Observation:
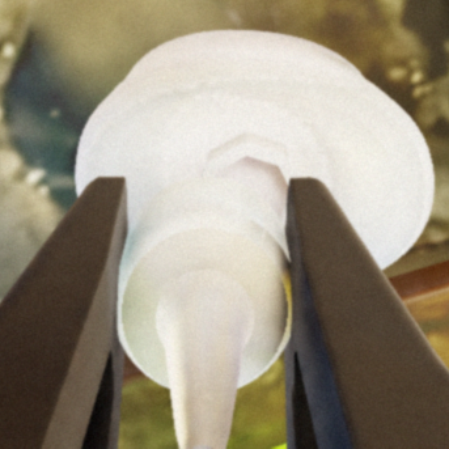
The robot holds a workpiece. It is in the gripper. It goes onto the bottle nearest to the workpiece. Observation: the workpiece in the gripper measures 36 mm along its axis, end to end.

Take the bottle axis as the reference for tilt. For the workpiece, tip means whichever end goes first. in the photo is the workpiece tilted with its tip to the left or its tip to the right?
left

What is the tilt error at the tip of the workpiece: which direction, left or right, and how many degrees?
Left, 1.8°

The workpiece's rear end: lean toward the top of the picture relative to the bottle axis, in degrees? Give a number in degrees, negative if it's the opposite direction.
-6.4

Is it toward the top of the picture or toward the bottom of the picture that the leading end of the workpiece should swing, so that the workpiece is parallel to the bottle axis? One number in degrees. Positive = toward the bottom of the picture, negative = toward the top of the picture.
6.4

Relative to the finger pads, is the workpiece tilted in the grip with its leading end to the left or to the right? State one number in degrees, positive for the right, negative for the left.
-0.4

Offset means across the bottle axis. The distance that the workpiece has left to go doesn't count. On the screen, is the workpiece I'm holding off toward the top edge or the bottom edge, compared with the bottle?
bottom

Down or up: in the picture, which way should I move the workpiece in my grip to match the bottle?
up

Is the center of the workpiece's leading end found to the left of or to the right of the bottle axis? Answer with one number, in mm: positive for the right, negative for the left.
-4.3
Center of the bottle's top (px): (250,200)
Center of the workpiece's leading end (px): (205,261)
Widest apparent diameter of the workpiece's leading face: 171 px
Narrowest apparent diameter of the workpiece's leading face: 167 px
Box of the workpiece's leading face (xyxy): [121, 176, 290, 346]
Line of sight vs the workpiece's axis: 20.5°
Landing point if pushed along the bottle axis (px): (210,228)
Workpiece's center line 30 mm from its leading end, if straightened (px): (189,372)
